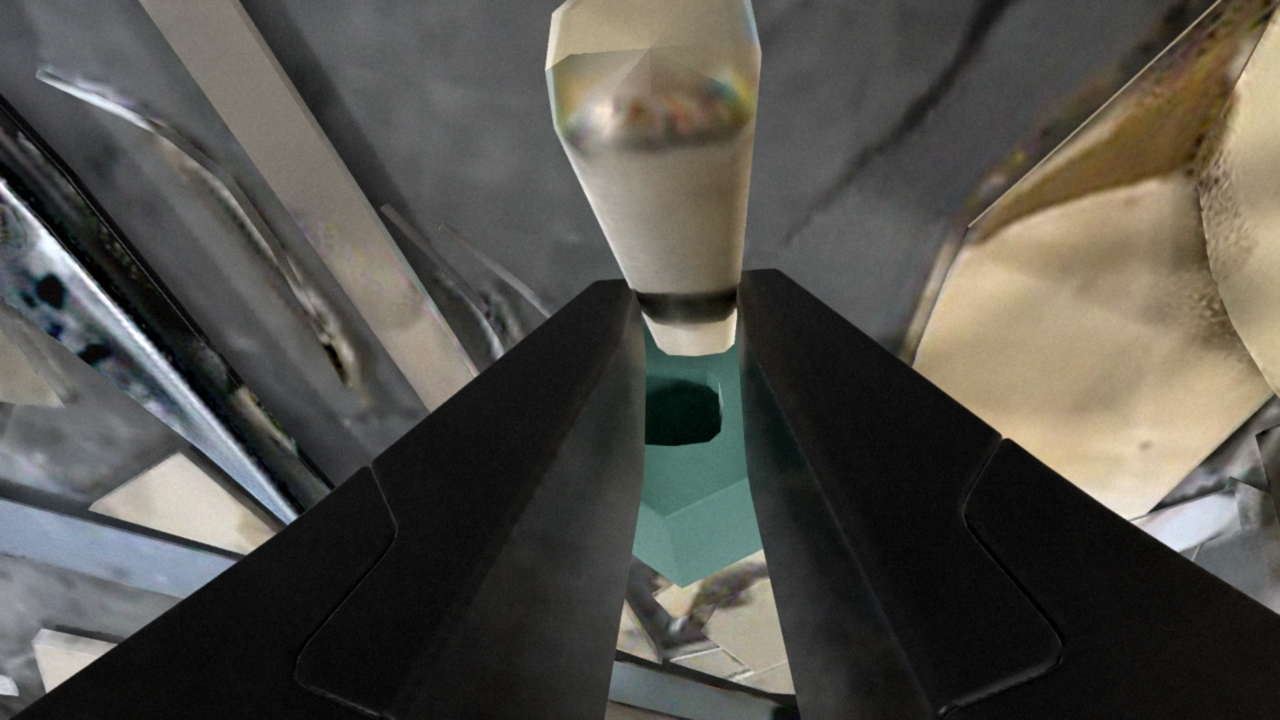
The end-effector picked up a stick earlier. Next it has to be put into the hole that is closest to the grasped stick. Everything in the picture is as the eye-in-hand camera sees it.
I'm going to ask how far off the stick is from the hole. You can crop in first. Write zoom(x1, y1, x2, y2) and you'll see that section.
zoom(370, 0, 870, 500)
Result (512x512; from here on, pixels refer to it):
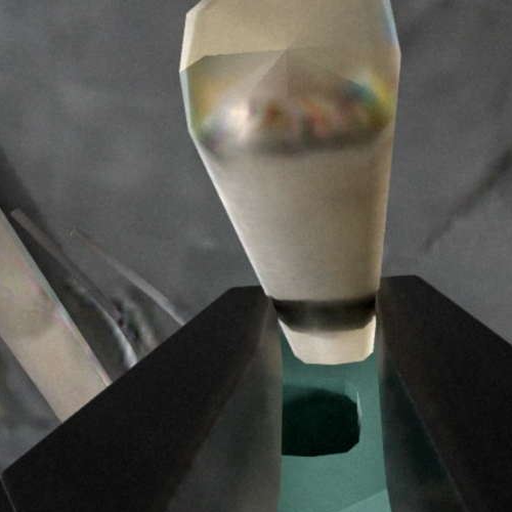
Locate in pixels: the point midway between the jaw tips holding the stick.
[335, 310]
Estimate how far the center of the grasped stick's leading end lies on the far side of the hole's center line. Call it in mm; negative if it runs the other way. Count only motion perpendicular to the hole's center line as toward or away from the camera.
9
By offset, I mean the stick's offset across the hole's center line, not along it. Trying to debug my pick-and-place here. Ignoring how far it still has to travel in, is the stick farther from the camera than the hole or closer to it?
Farther
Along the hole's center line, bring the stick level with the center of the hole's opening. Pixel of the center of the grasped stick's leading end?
[334, 353]
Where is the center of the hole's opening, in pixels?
[311, 416]
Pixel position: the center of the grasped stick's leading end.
[333, 331]
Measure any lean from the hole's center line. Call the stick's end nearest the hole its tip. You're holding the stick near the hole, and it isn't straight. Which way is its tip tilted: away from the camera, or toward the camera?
away
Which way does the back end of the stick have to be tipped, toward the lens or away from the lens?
Away from the lens
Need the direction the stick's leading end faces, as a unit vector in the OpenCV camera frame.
[0.10, 0.14, 0.98]
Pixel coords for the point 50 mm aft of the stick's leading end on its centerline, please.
[311, 199]
